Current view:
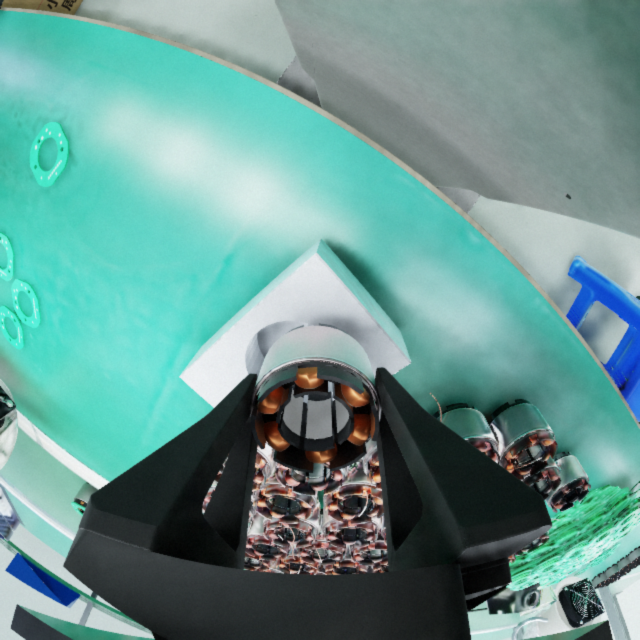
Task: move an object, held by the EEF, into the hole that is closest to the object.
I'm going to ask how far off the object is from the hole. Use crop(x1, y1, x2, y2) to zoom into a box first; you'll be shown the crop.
crop(170, 210, 450, 490)
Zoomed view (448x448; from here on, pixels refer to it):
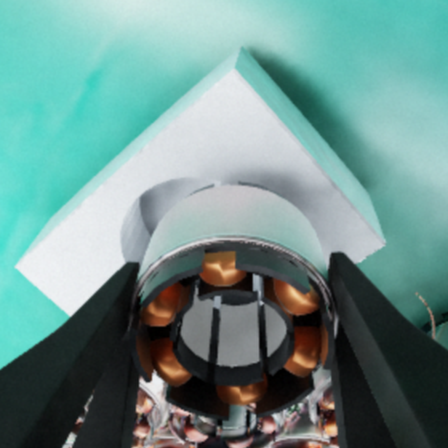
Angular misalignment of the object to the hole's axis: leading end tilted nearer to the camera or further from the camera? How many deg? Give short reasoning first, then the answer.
Leading end at [235, 252]
30 mm back along its center line: [232, 319]
If it were straight, that would be at [225, 327]
The difference has a component of 9.3 px nearer to the camera
At about 3.44 px/mm, that's 9.3 / 3.44 = 2.7 mm
Its rear end leans asin(2.7 / 30) = 5° that way, so its leading end points further from the camera
Answer: Further, 5°
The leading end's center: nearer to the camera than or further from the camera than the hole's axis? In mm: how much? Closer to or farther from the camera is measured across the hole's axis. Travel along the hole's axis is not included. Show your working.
Leading end at [235, 252], hole at [197, 249]
Gap along the axis ≈ 9.5 mm
Pushed straight in, it lands at [237, 234]
Its miss has a component of 22.6 px nearer to the camera
Scale that way ≈ 2.94 px/mm
Offset = 22.6 / 2.94 = 7.7 mm
Answer: Nearer, 7.7 mm
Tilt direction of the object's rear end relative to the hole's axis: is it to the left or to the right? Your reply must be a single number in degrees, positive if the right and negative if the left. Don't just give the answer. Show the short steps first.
Leading end at [235, 252]
30 mm back along its center line: [232, 319]
If it were straight, that would be at [225, 327]
The difference has a component of 5.2 px to the right
At about 4.64 px/mm, that's 5.2 / 4.64 = 1.1 mm
Its rear end leans asin(1.1 / 30) = 2° that way, so its leading end points to the left
Answer: 2
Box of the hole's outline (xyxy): [120, 177, 278, 311]
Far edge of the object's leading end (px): [222, 314]
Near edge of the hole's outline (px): [209, 178]
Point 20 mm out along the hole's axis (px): [187, 291]
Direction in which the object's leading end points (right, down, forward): [0.01, -0.34, 0.94]
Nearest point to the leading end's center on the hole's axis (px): [193, 268]
